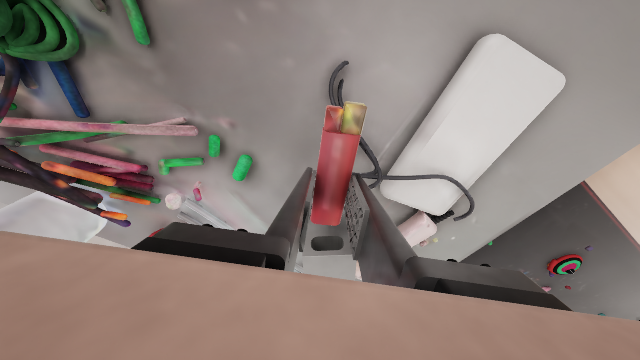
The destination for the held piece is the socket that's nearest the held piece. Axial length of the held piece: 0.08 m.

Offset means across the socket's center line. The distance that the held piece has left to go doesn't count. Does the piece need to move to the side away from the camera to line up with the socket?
No
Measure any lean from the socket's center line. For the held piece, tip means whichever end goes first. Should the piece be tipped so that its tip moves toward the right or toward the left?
Its tip should move toward the right.
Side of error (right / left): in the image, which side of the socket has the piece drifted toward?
Left
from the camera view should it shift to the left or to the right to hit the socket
to the right
